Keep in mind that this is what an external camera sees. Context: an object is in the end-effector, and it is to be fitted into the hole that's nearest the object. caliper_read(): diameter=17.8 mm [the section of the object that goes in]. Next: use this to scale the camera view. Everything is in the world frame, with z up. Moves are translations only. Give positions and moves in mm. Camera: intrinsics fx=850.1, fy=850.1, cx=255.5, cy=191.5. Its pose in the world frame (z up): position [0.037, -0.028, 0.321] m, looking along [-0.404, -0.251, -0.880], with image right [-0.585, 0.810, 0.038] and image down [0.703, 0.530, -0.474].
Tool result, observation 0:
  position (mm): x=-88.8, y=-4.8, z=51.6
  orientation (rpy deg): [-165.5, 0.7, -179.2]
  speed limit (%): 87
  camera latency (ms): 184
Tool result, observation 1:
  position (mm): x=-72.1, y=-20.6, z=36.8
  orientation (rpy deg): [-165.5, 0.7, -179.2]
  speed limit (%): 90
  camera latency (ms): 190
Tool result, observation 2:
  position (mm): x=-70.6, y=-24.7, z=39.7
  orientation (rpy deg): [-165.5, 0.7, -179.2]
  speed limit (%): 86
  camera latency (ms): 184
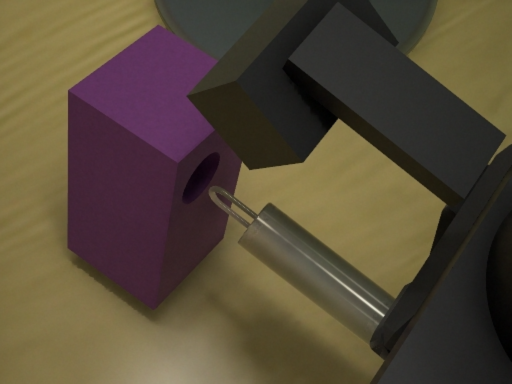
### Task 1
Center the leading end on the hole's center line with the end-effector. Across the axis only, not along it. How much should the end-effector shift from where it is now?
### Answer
x=-1.6, y=0.0, z=-0.2
